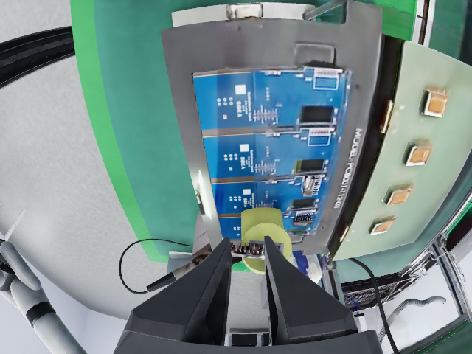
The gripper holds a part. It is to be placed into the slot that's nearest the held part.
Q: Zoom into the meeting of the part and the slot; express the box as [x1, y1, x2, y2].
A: [190, 210, 310, 330]
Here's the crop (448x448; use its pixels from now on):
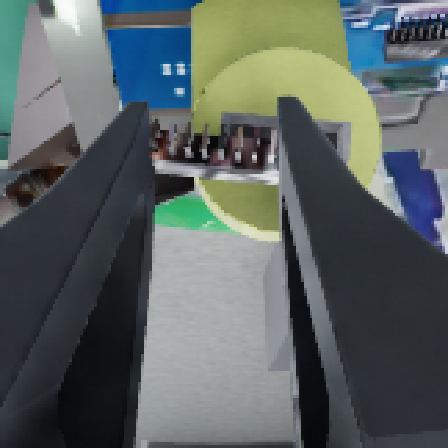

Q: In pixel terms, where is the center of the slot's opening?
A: (285, 137)

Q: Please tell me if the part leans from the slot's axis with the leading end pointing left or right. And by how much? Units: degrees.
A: Right, 1.5 degrees

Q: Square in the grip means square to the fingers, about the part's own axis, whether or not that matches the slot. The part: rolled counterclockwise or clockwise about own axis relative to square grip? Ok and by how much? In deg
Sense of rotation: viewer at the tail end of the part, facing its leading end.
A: Clockwise, 7.4 degrees

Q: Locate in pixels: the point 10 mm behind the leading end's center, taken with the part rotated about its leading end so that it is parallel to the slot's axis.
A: (216, 154)

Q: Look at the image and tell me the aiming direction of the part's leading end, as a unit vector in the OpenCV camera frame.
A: [0.09, 0.59, 0.80]

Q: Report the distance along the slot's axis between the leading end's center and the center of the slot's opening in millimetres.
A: Can't tell exactly from nearly end-on: probably 20 to 37 mm. A side view would settle it.

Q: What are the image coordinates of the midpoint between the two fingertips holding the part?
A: (214, 128)

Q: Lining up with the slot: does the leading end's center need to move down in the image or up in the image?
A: Up

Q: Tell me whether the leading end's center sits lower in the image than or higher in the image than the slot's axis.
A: Lower

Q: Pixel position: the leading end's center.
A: (216, 164)

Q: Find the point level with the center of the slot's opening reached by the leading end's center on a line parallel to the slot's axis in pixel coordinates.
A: (218, 187)

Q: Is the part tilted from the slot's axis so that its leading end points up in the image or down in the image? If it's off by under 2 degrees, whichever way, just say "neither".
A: Down

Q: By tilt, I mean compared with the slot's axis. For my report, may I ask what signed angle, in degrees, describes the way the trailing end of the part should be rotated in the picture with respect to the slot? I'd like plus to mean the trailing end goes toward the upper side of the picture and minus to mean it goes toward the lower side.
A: -6.3°
